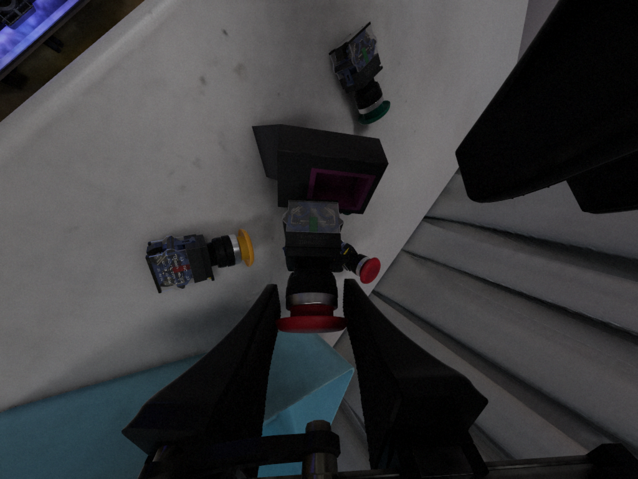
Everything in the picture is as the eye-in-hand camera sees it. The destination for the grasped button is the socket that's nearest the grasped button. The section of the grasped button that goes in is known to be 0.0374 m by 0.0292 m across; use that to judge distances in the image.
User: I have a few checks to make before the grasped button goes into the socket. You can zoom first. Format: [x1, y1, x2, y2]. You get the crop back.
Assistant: [160, 120, 400, 360]
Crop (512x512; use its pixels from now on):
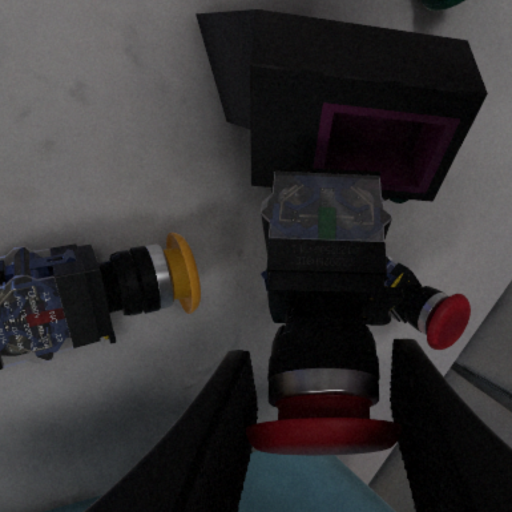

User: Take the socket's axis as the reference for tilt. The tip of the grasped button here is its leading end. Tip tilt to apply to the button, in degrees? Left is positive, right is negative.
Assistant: +2°

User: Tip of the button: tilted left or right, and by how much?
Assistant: Right by 2°

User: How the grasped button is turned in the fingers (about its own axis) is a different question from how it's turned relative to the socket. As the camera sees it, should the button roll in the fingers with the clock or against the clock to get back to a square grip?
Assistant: against the clock

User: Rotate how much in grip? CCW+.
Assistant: +6°

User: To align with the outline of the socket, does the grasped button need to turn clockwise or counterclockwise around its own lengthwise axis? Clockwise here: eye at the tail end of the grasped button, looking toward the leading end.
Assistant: clockwise

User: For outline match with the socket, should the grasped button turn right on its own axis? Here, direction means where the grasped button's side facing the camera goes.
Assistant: yes
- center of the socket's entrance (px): [380, 153]
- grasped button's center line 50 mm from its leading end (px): [323, 346]
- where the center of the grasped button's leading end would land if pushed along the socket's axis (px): [324, 153]

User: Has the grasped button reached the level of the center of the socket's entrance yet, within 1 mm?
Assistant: no
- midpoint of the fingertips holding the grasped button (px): [320, 380]

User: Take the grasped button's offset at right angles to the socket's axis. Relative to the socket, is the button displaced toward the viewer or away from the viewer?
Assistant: Toward the viewer

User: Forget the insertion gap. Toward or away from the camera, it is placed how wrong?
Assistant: Too much toward the camera

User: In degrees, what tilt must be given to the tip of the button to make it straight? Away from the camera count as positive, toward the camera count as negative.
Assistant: +6°

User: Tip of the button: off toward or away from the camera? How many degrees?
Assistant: Toward, 6°
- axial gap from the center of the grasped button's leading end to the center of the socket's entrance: 2.12 cm

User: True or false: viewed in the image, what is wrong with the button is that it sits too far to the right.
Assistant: False

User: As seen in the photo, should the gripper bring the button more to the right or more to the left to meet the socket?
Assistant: It should bring it more to the right.

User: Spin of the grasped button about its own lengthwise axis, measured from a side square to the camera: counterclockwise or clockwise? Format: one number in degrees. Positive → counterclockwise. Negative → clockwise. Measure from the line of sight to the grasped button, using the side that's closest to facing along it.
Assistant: -2
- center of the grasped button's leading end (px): [325, 197]
